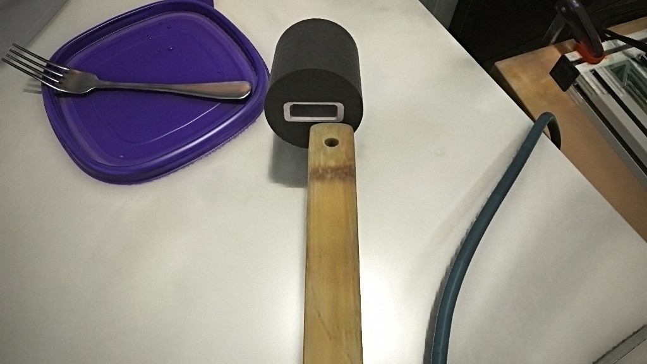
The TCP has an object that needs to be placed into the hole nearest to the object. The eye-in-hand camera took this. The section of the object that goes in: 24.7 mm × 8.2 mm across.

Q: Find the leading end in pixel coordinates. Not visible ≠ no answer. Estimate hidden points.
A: x=331, y=126
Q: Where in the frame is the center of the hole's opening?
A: x=313, y=112
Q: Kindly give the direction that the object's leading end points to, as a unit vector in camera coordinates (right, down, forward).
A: [0.01, -0.70, 0.71]
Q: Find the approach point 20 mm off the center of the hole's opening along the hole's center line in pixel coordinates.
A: x=312, y=134
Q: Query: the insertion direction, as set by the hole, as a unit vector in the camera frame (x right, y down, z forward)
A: [0.02, -0.71, 0.70]
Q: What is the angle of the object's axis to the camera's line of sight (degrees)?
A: 37°
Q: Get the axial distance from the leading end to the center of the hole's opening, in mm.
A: 3.3 mm
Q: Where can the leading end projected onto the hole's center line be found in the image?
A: x=313, y=115
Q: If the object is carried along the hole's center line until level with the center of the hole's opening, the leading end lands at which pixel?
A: x=331, y=123
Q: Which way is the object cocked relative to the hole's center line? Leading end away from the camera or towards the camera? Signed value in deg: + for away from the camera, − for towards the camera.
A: 1
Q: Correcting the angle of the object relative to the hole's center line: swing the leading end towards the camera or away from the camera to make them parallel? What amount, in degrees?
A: Towards, 1°
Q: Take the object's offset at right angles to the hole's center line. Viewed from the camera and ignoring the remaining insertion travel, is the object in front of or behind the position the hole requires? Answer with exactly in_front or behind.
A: behind
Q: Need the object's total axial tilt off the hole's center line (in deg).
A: 1°
